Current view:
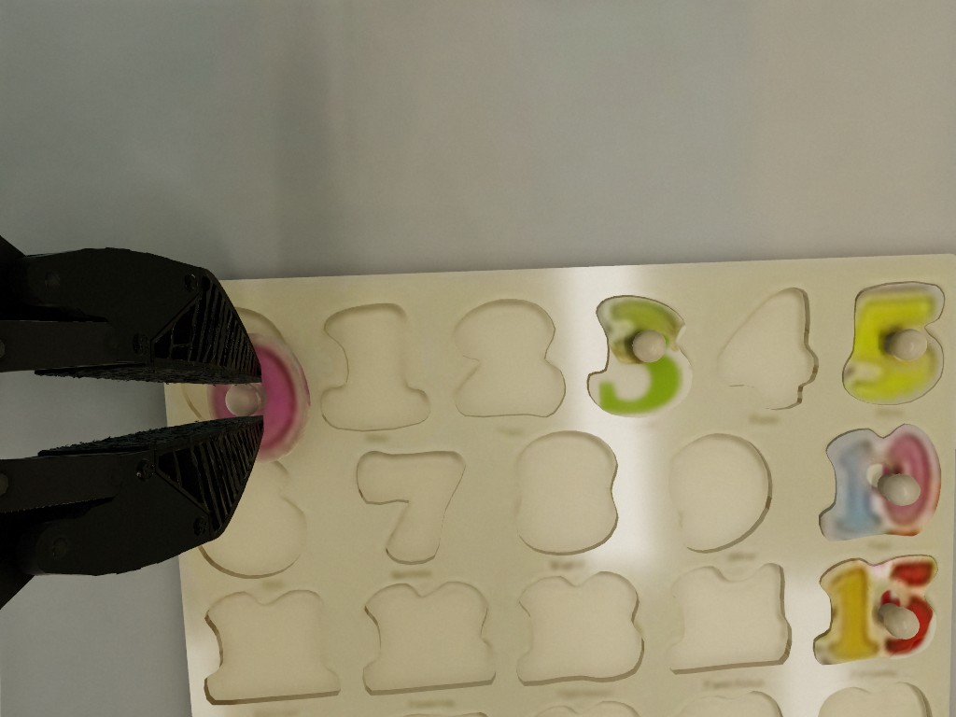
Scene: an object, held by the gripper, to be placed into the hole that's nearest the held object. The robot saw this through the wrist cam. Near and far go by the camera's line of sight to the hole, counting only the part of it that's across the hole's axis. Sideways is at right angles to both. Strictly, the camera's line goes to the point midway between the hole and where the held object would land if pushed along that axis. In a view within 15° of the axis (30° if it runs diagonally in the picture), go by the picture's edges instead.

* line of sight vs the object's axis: 38°
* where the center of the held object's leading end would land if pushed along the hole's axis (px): x=265, y=394
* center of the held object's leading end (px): x=258, y=397
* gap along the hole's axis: 7.7 mm
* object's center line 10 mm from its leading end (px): x=239, y=402
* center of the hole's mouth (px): x=235, y=370
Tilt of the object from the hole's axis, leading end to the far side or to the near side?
near side
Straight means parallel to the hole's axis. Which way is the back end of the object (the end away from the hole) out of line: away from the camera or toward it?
Away from the camera
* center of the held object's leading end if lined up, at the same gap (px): x=227, y=373
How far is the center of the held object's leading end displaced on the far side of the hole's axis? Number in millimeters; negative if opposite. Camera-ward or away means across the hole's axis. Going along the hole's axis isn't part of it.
-6.8
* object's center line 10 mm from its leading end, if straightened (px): x=248, y=402
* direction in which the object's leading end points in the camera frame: [0.28, -0.10, 0.95]
